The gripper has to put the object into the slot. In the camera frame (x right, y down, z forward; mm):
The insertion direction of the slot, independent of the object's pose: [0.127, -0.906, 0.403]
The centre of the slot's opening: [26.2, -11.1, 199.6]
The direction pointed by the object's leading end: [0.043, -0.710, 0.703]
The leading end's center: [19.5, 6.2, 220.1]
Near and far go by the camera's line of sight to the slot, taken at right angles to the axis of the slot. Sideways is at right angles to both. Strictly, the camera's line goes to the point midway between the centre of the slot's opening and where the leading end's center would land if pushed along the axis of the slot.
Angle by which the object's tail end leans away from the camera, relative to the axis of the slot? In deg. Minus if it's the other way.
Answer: -20

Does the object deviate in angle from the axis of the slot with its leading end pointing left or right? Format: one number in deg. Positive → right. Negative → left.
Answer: -6

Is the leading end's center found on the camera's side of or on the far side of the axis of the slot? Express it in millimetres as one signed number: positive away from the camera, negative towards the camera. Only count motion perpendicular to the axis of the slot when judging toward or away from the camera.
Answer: 25.4

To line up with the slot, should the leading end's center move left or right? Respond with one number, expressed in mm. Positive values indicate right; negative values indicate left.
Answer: 7.2
